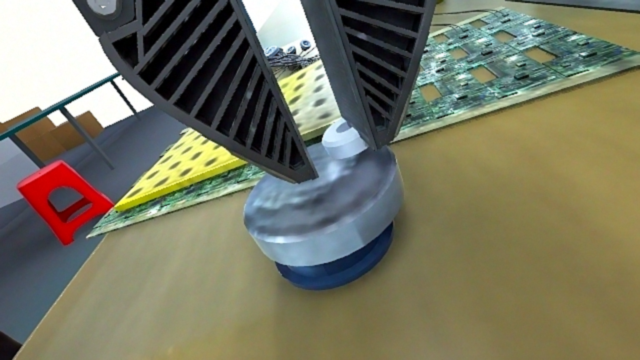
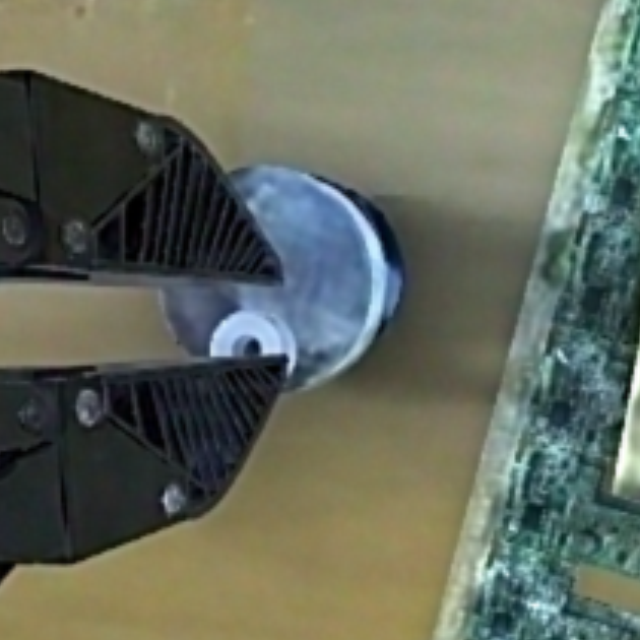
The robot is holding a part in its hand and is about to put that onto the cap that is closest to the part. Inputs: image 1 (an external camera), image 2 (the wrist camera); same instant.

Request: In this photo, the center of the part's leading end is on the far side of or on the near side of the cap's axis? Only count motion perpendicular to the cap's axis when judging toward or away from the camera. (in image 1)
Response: far side

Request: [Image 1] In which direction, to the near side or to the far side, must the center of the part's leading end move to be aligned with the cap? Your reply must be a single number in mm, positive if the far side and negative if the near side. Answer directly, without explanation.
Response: -2.0

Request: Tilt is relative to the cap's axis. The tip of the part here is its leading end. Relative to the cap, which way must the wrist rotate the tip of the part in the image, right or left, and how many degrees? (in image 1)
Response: Left, 6 degrees

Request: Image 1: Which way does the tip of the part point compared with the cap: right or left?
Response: Right

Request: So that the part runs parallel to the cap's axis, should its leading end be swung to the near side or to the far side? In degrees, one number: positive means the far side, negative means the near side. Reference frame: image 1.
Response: +1
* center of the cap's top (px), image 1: (314, 179)
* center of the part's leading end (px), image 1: (353, 140)
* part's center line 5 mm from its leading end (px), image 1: (345, 126)
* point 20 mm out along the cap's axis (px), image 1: (284, 117)
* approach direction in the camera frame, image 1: [0.38, 0.78, 0.50]
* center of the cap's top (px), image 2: (261, 280)
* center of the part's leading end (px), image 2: (258, 352)
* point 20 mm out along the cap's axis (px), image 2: (210, 274)
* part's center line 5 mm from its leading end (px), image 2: (246, 349)
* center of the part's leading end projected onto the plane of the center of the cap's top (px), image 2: (269, 351)
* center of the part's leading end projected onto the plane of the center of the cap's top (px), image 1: (359, 155)

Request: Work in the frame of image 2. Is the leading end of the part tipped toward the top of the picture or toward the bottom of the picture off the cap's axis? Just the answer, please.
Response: down

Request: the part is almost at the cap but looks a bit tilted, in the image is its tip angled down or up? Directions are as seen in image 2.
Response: its tip is angled down.

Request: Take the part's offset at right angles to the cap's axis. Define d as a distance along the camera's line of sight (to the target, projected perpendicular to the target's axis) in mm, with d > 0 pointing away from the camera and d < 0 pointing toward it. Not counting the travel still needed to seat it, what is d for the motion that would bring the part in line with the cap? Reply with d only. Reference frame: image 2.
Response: 2.1
